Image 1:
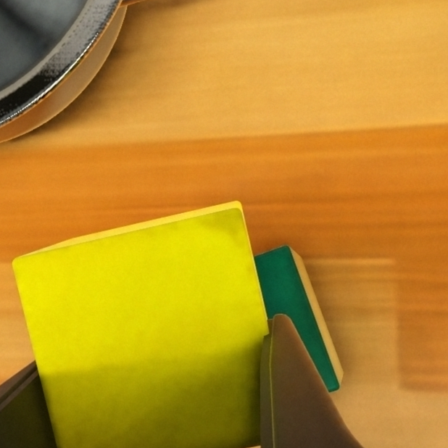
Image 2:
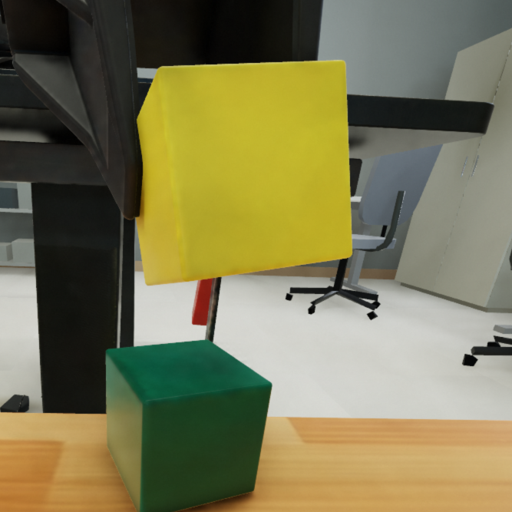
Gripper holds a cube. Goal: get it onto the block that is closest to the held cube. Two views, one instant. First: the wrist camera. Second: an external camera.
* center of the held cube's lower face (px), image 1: [173, 305]
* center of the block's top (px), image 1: [242, 338]
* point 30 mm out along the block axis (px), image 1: [207, 347]
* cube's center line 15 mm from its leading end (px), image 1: [163, 325]
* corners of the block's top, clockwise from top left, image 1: [152, 290], [289, 242], [341, 391], [195, 433]
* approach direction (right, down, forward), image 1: [0.26, 0.13, 0.96]
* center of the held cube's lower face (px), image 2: [234, 273]
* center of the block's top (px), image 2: [182, 363]
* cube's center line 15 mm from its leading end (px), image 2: [226, 191]
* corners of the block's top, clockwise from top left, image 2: [104, 347], [209, 338], [275, 383], [142, 401]
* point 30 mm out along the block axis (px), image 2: [193, 224]
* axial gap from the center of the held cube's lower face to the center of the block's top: 0.0217 m
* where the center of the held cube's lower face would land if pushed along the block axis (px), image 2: [221, 376]
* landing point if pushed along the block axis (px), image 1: [203, 305]
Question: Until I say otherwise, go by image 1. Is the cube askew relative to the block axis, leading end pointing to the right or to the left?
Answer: left
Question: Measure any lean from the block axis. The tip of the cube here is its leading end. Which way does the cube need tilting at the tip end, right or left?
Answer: Right
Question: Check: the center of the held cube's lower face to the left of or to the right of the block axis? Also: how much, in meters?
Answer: left, 0.0077 m
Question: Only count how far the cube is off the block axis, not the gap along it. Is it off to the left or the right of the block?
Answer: left
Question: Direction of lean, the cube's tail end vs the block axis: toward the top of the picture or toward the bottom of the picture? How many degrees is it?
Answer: down, 11°
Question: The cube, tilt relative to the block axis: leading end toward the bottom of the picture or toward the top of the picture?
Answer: up
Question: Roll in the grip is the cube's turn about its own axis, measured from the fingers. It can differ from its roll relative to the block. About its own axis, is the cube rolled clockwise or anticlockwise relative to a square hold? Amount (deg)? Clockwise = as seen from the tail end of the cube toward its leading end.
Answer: anticlockwise, 1°
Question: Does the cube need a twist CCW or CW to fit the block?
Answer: It needs a 7° twist CCW.
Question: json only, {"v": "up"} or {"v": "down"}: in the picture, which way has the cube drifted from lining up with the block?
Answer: {"v": "up"}
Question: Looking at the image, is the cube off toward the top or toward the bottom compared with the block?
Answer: It's off toward the top of the image.
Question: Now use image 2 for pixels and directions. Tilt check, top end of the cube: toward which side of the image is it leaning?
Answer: Left
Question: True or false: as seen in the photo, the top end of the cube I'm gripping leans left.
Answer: True
